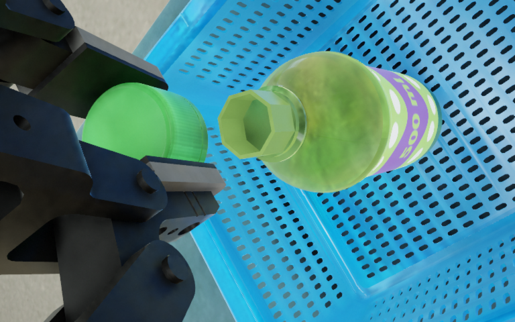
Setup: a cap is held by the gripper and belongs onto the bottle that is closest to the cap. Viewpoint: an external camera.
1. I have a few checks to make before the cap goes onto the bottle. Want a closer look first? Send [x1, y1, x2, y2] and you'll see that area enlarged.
[50, 0, 350, 300]
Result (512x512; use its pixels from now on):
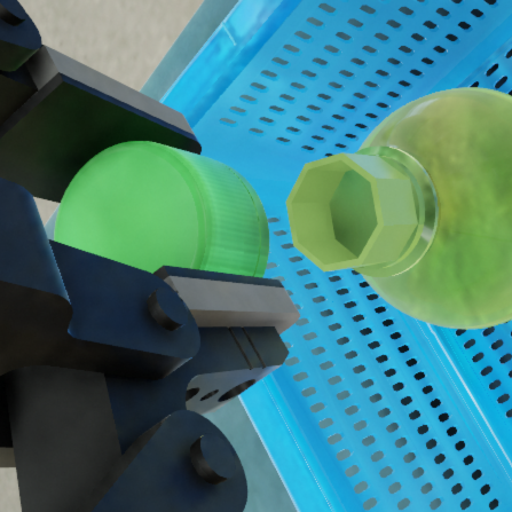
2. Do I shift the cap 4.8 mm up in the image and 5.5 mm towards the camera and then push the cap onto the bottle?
Not yet. Swing the cap's tail end 8.1 degrees down in the image and 12.7 degrees away from the camera, pivoting on its leading end. Then make that move, and slide it straight on.
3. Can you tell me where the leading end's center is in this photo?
x=192, y=245
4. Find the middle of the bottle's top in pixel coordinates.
x=332, y=213
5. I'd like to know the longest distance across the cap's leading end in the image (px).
175 px
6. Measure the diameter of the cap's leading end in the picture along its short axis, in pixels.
150 px
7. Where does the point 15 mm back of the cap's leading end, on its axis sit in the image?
x=139, y=235
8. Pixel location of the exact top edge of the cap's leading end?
x=193, y=158
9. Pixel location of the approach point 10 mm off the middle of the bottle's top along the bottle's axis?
x=304, y=214
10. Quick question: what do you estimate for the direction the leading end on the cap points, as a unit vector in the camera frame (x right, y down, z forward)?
[0.35, 0.06, 0.93]
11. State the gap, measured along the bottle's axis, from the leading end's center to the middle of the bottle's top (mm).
35.7 mm
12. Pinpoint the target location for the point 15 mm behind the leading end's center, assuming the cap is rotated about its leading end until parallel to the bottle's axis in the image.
x=123, y=249
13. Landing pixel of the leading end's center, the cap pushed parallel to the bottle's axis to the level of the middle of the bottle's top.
x=312, y=237
